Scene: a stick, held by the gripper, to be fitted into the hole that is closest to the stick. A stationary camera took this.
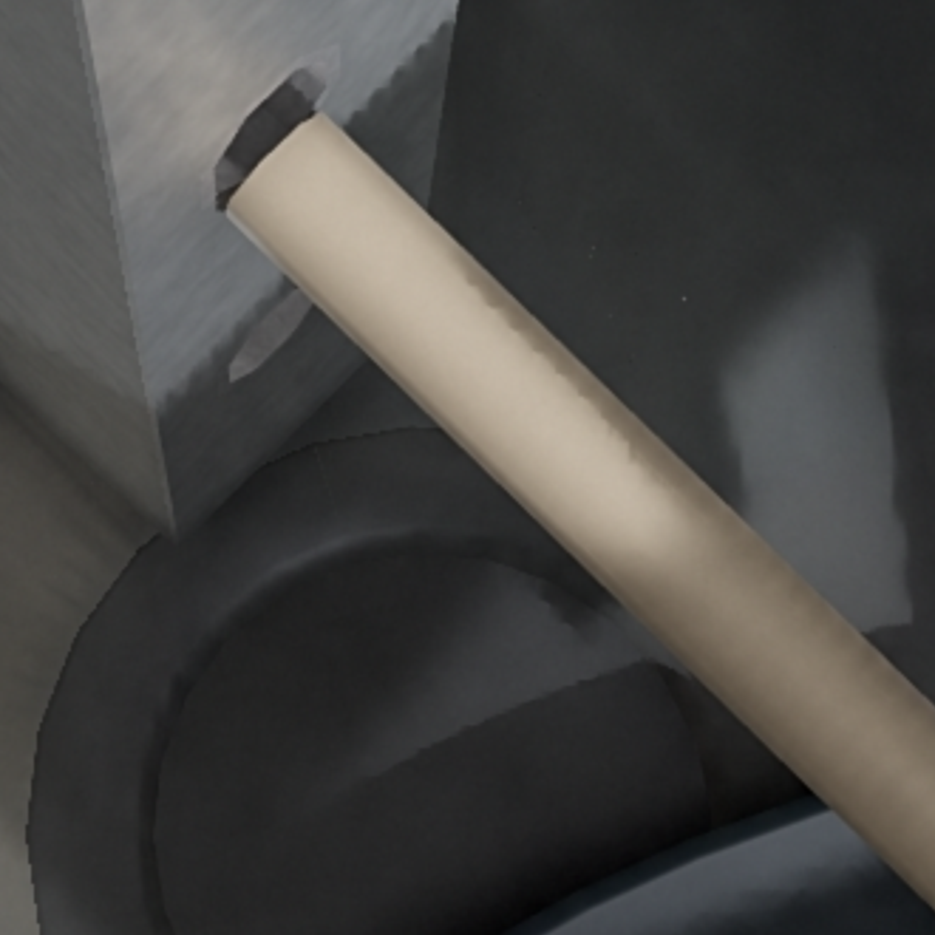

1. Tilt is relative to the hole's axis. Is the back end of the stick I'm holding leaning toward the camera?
No.
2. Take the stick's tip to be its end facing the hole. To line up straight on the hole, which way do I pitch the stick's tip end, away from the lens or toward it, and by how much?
Away from the lens, 8°
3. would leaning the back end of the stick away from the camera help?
no
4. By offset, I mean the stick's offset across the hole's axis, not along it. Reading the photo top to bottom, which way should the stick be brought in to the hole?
Toward the top
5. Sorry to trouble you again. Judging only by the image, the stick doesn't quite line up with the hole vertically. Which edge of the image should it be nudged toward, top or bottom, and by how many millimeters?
Top, 2 mm
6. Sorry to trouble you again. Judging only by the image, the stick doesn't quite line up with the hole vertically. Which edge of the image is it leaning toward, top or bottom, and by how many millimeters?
Bottom, 2 mm
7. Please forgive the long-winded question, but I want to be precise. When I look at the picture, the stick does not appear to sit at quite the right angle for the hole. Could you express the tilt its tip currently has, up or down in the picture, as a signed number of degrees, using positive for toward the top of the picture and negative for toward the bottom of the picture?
+3°
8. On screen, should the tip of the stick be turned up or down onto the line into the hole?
down
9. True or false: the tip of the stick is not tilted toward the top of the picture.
False
